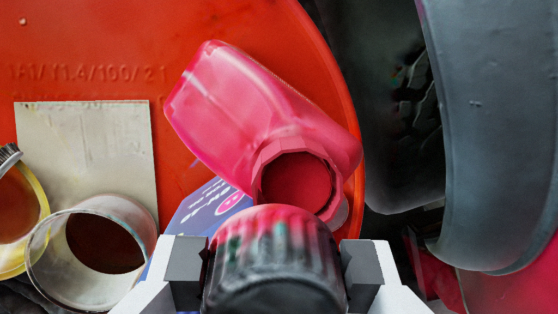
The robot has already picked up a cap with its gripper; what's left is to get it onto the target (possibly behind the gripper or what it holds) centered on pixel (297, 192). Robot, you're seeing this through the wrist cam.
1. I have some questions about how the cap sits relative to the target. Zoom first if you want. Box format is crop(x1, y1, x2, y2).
crop(160, 84, 390, 314)
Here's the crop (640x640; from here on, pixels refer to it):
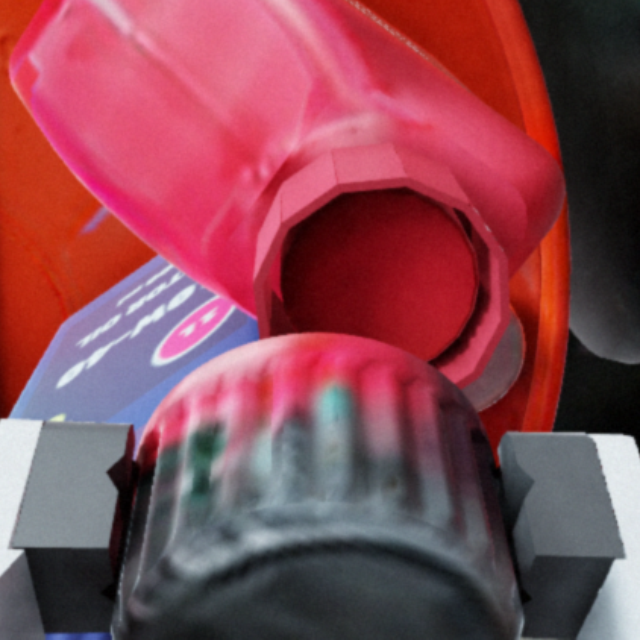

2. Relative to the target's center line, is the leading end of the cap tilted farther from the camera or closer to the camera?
closer

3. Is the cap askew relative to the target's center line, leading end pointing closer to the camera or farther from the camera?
closer

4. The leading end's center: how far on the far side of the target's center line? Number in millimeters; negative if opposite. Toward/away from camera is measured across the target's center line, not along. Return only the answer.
11.7

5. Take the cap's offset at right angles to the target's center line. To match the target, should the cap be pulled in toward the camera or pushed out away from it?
Pulled in

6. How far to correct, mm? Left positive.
-12.3 mm

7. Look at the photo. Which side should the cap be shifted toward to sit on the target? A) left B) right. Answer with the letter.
B

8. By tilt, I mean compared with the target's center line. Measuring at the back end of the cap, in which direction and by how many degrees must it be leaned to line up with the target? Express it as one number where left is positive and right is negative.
-1.7°

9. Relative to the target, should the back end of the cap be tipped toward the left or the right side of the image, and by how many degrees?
Toward the right side, 1.7 degrees
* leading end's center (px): [315, 484]
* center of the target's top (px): [382, 302]
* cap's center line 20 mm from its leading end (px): [318, 614]
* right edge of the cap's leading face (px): [493, 464]
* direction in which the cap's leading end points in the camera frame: [-0.03, -0.42, 0.90]
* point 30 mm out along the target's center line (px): [405, 397]

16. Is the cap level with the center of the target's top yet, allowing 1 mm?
no
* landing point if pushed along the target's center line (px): [310, 385]
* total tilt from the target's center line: 9.1°
